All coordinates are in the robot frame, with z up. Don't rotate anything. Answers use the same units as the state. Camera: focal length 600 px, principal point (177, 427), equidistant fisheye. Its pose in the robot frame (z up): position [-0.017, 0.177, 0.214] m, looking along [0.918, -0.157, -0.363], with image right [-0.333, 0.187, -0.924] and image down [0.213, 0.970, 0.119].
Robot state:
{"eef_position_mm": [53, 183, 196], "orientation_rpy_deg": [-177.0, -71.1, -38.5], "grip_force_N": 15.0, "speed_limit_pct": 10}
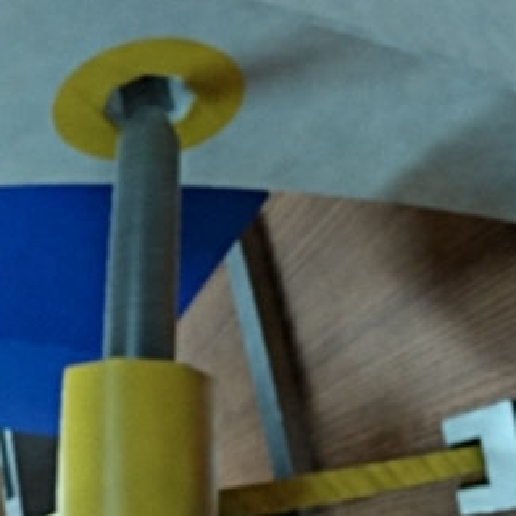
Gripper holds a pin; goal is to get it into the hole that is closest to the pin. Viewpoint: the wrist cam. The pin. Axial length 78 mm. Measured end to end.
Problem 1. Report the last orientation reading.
[-177.0, -71.1, -38.5]
